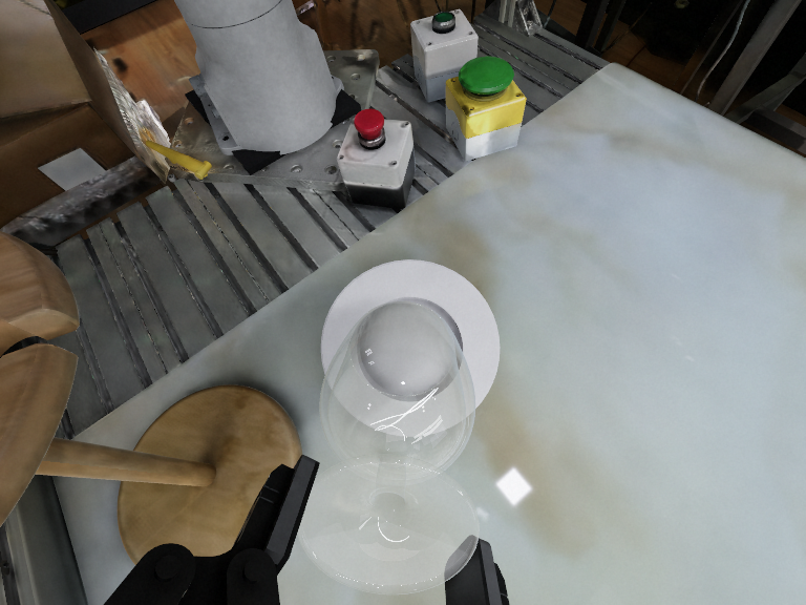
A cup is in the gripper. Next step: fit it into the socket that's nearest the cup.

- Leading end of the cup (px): (402, 351)
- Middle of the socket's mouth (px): (409, 350)
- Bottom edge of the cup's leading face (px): (402, 397)
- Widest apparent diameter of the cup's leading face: 107 px
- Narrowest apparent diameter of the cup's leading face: 96 px
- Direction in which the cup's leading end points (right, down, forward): [0.04, -0.34, 0.94]
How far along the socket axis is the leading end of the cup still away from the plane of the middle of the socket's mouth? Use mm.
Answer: Can't tell exactly from nearly end-on: probably 13 to 44 mm. A look from the side would settle it.
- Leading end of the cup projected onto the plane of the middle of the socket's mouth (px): (403, 341)
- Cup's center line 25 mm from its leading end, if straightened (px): (401, 359)
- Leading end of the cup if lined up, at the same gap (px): (409, 360)
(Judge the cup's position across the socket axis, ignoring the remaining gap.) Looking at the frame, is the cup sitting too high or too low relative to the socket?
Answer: Too high
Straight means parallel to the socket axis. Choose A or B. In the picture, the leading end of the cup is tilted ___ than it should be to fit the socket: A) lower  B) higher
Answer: B
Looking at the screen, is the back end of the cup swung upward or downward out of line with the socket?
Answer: downward
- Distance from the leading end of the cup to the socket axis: 8.1 mm
